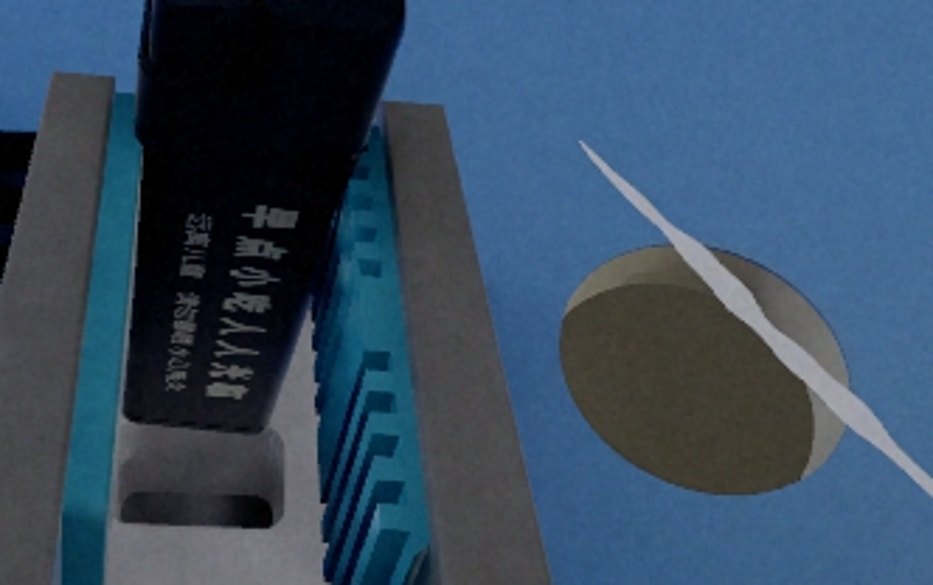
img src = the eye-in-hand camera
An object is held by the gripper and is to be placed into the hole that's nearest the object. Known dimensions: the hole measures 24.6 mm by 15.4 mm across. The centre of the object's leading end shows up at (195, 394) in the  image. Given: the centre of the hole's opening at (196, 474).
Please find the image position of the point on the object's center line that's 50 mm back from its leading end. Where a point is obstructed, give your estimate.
(236, 180)

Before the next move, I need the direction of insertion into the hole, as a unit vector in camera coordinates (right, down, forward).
[0.02, 0.47, 0.88]

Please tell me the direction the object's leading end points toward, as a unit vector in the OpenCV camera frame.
[-0.05, 0.44, 0.89]

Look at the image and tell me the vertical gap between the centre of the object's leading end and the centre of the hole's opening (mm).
11.6 mm

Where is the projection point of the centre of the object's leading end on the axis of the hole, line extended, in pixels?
(197, 440)

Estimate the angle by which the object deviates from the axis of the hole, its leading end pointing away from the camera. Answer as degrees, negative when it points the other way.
+1.5

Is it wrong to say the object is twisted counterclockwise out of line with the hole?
Yes

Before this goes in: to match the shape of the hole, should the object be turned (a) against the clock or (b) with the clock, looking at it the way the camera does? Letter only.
a

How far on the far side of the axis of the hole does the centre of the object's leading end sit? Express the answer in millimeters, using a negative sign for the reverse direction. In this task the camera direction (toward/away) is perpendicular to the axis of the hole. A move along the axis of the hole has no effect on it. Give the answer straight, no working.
+6.7

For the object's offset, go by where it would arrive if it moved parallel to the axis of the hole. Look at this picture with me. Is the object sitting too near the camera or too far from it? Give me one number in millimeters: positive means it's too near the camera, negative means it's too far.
-6.7 mm
